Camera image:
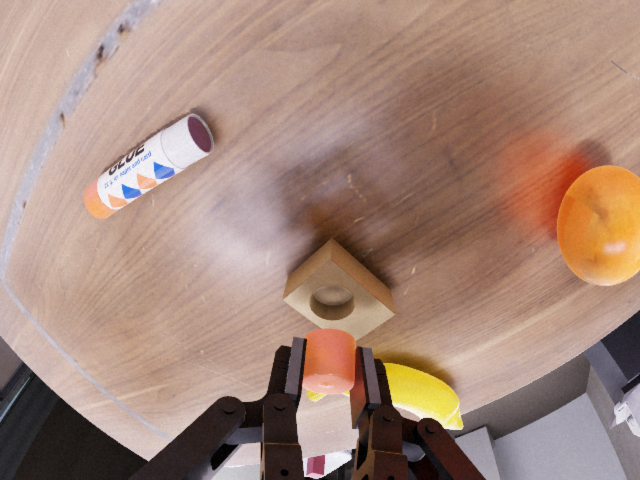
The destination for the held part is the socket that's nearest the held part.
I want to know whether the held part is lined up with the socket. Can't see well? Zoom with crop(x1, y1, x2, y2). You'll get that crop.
crop(260, 240, 440, 420)
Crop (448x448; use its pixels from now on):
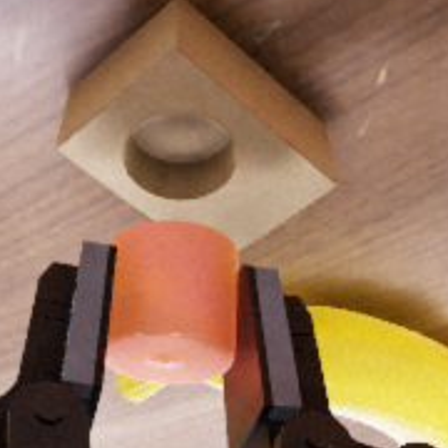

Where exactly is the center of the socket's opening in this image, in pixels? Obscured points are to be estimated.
[180, 158]

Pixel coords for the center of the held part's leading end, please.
[173, 254]

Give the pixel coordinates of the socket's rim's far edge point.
[178, 200]

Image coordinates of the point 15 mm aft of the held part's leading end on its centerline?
[168, 317]

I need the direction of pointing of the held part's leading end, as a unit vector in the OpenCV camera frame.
[0.08, -0.64, 0.76]

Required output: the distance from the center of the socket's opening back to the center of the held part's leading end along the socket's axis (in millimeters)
32.3

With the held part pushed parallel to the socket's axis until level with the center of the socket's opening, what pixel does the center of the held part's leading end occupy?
[178, 158]

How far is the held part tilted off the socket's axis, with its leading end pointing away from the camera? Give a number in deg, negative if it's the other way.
-12

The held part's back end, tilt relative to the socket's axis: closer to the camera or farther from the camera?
farther

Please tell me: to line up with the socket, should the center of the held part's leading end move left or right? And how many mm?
0.5 mm right
